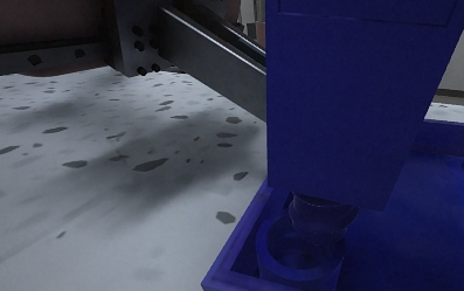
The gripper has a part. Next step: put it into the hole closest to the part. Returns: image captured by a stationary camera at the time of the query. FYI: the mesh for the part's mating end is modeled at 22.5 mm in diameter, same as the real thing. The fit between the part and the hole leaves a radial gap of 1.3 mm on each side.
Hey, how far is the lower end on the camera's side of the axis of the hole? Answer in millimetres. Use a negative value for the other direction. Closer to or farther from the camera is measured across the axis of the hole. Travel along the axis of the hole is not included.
-5.9
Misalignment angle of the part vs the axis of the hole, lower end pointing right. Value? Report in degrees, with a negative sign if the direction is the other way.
-3
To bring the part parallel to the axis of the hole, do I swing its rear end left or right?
left
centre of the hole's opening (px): (300, 238)
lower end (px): (319, 223)
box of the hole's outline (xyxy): [266, 213, 334, 269]
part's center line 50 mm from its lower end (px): (347, 82)
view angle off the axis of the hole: 38 degrees
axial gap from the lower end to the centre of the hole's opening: 2.4 mm
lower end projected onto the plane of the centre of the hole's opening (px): (318, 227)
